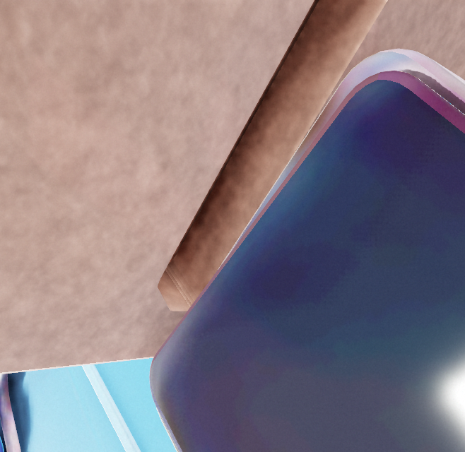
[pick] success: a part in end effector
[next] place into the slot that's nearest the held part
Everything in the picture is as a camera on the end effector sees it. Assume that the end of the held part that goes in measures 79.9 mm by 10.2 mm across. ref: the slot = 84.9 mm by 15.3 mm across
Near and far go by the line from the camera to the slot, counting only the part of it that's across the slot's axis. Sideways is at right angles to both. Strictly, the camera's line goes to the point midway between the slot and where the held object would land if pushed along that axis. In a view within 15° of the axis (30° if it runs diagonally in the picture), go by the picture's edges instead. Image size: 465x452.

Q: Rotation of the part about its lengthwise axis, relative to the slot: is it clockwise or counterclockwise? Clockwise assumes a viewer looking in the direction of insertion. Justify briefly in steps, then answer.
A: Across its leading end, its midline runs from [155, 363] to [363, 61]
Matched to the slot, that would run from [150, 364] to [367, 63]
So it's rolled about 2° counterclockwise
Answer: counterclockwise
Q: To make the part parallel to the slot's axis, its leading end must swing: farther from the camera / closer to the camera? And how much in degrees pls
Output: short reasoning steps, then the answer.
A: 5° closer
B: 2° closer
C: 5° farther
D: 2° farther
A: If it were straight, the part would be seen about 54° from end-on
It's seen about 59° from end-on
Its back end leans 59 - 54 = 5° farther from the camera, so its leading end points closer to the camera
Answer: C
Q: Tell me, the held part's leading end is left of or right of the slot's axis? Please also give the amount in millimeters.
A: left, 15.0 mm
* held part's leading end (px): [241, 238]
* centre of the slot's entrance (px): [269, 143]
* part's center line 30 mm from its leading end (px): [352, 386]
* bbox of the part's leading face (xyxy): [151, 63, 362, 364]
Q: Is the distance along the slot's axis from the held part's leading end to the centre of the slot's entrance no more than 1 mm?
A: no
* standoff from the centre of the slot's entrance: 12.8 mm
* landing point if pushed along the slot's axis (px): [205, 194]
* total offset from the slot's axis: 15.1 mm
